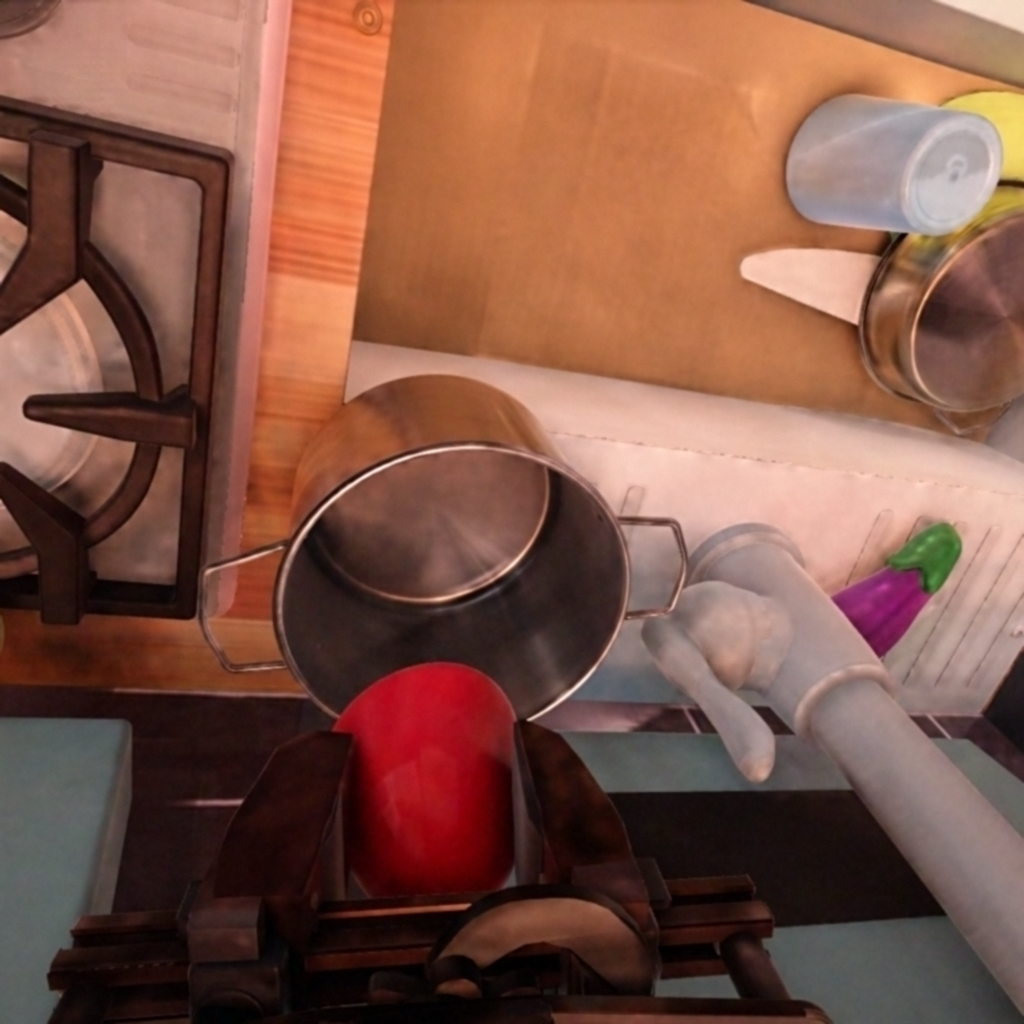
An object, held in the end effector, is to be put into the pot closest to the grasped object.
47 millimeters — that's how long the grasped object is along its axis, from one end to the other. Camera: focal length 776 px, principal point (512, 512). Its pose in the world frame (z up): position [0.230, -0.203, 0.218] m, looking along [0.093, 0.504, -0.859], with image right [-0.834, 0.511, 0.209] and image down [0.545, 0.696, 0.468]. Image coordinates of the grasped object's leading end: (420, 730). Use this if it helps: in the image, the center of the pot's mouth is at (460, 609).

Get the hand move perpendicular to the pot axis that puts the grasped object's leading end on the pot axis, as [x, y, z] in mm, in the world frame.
[-15.5, 2.1, 0.0]

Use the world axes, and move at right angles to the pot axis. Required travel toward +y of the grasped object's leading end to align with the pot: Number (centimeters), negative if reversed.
0.21

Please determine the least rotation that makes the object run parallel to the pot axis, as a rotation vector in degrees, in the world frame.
[0, -1, 0]

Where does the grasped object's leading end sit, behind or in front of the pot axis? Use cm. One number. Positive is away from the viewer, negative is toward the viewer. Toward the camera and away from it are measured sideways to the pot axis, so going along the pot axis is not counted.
0.46

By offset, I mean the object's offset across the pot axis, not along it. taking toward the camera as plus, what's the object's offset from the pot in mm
-4.6 mm

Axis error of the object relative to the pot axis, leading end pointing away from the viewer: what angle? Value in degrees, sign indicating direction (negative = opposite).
-0.7

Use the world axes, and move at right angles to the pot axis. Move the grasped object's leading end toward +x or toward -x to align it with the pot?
-x

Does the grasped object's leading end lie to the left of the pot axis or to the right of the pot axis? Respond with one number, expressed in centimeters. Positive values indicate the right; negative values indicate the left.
-1.50

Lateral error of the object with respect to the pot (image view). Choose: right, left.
Left

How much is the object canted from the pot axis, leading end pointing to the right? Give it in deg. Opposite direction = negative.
0.6
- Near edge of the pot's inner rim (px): (432, 455)
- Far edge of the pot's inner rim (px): (483, 733)
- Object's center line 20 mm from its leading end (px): (430, 802)
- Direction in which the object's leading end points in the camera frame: [-0.20, -0.48, 0.85]
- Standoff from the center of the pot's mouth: 3.44 cm
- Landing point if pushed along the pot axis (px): (406, 636)
